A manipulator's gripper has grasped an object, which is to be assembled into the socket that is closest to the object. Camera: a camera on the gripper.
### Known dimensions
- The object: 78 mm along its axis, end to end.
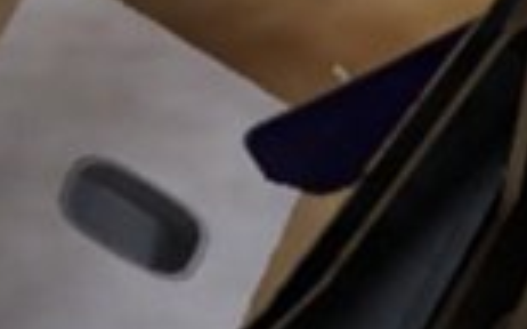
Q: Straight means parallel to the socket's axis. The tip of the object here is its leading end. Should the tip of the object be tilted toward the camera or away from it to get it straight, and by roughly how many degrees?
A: Away from the camera, 10°

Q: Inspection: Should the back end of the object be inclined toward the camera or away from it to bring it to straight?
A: The back end should be inclined 10° toward the camera.

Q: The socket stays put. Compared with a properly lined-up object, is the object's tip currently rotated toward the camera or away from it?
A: The tip is rotated 10° toward the camera.

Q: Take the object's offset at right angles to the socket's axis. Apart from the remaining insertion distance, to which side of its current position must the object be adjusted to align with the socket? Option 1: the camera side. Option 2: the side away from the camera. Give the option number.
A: 1

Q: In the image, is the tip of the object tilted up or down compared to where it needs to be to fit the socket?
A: down
